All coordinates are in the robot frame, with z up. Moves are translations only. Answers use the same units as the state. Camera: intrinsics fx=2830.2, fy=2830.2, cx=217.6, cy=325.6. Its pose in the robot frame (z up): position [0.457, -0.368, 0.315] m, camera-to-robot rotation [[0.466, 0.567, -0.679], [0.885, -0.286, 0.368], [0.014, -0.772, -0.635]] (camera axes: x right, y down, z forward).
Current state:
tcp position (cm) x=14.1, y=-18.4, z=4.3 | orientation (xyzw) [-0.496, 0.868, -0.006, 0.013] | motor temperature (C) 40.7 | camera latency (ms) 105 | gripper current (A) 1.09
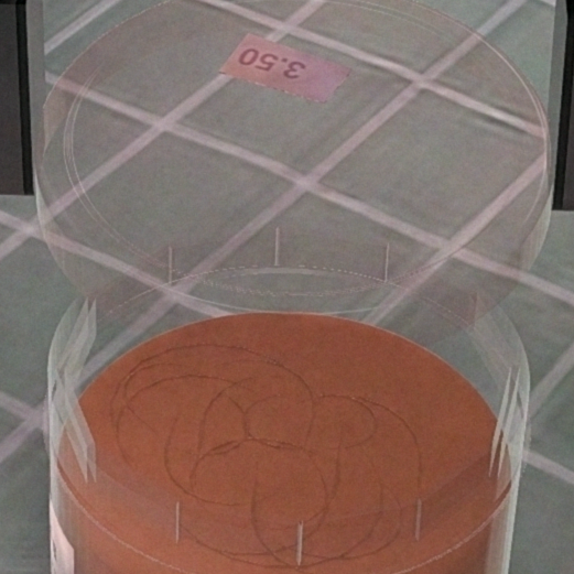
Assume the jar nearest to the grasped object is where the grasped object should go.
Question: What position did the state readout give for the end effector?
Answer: x=14.1, y=-18.4, z=4.3

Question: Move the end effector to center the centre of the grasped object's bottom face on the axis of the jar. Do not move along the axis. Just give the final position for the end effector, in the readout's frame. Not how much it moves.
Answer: x=15.3, y=-19.0, z=4.3
